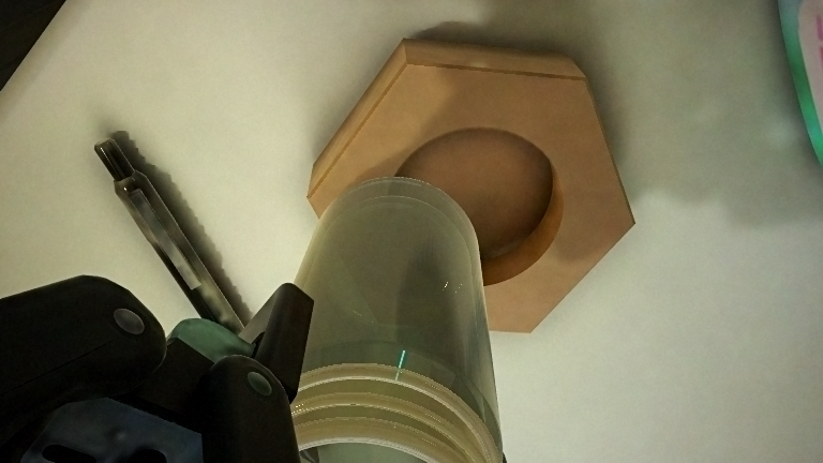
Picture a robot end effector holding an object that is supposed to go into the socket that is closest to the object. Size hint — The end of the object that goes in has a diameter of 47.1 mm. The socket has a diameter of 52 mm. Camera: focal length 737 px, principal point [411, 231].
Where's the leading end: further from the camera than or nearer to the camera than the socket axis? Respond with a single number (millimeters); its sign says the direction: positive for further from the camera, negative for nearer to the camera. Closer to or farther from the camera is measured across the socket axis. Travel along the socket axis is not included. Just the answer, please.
4.8
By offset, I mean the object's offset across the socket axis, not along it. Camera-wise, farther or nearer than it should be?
Farther
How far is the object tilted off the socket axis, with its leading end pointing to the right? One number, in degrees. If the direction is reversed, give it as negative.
3
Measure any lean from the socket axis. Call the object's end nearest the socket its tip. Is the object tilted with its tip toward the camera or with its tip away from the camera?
It's tilted 6° with its tip away from the camera.
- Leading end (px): [395, 252]
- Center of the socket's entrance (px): [474, 211]
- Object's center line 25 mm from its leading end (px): [390, 293]
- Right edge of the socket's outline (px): [563, 198]
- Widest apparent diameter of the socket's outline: 179 px
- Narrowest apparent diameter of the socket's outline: 158 px
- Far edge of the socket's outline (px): [483, 286]
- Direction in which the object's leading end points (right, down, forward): [0.03, -0.39, 0.92]
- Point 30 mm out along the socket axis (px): [488, 264]
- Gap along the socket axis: 8.5 mm
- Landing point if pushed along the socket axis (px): [395, 237]
